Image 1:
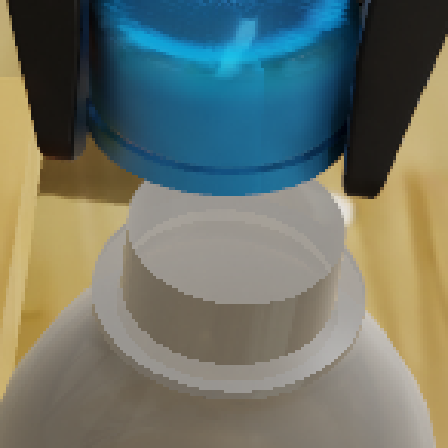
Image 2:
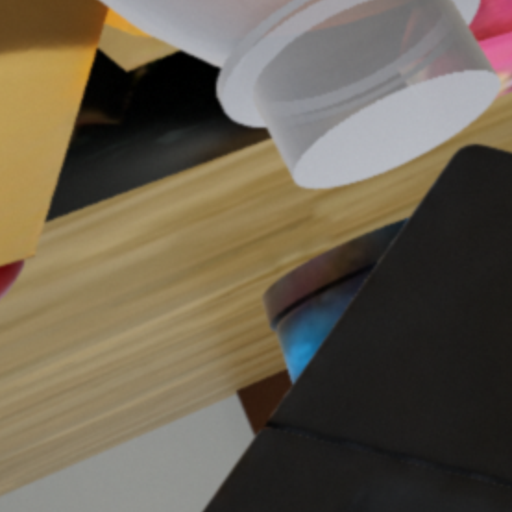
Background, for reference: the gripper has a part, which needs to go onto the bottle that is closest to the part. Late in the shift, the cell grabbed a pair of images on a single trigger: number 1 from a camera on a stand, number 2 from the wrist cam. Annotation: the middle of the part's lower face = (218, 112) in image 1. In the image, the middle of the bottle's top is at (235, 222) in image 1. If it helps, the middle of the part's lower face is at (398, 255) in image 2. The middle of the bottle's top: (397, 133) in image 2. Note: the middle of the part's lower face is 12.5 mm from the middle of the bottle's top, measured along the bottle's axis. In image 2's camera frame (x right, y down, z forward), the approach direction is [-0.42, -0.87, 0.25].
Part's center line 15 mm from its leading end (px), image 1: (222, 4)
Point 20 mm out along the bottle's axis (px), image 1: (241, 94)
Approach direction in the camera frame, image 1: [0.03, 0.84, 0.54]
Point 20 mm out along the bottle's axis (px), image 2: (475, 291)
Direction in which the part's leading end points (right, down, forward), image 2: [-0.33, -0.90, 0.27]
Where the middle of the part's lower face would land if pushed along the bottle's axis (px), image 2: (352, 159)
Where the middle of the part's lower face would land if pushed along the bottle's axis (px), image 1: (215, 189)
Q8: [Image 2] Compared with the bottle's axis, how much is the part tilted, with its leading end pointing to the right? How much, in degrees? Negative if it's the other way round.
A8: 5
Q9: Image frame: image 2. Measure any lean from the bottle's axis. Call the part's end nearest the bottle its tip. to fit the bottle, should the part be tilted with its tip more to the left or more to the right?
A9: left
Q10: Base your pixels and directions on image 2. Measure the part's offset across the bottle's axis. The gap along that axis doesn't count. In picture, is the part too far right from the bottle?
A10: No
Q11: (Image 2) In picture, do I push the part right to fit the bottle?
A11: Yes
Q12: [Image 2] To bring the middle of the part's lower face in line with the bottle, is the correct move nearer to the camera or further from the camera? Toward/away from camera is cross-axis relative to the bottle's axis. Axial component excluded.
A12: Nearer
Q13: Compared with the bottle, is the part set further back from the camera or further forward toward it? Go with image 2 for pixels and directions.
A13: Further back
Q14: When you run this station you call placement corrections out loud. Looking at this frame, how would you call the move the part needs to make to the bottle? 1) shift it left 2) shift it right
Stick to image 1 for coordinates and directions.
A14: 2
